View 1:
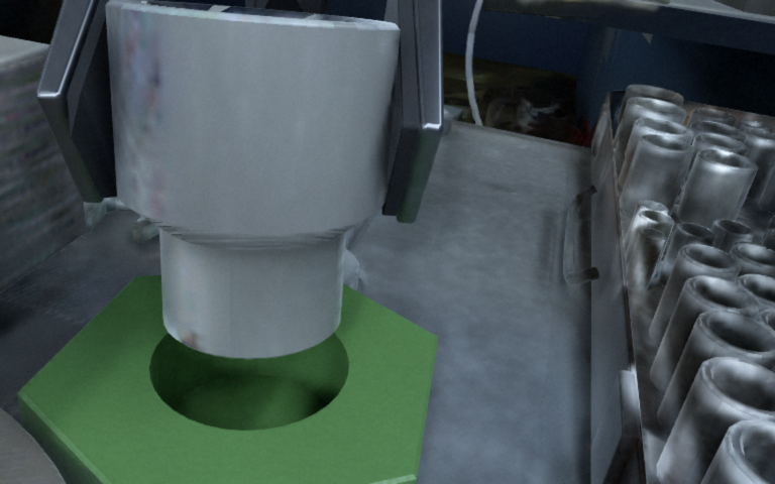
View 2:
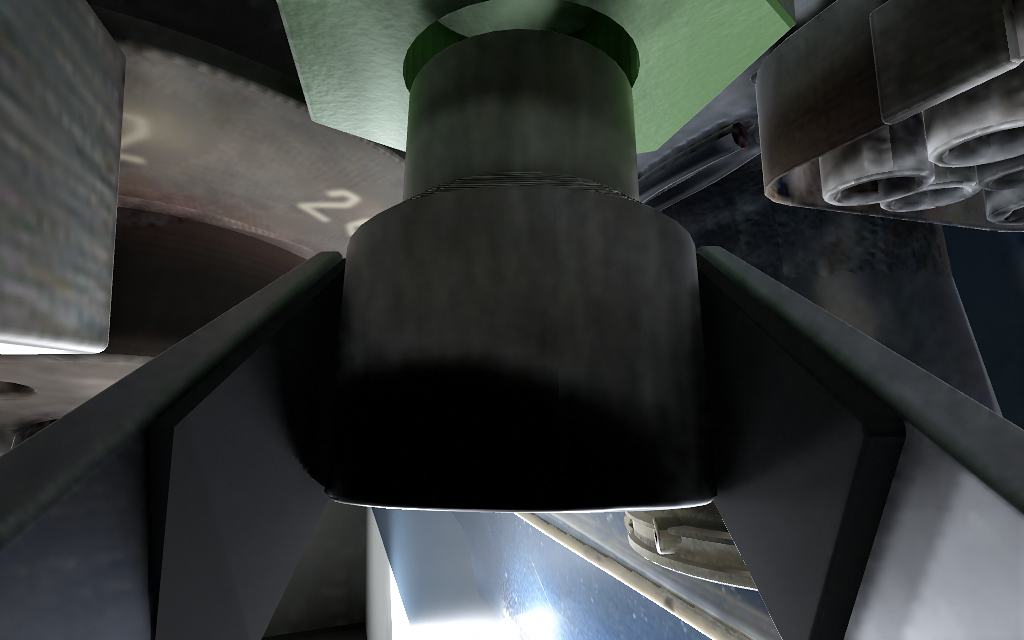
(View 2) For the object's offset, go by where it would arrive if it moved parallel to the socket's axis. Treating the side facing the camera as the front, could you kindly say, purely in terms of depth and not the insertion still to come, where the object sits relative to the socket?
In front of it
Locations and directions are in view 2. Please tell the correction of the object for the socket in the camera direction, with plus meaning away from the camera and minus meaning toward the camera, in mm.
+4.6 mm
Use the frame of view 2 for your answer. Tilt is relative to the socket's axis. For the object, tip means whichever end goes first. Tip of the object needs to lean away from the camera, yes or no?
No
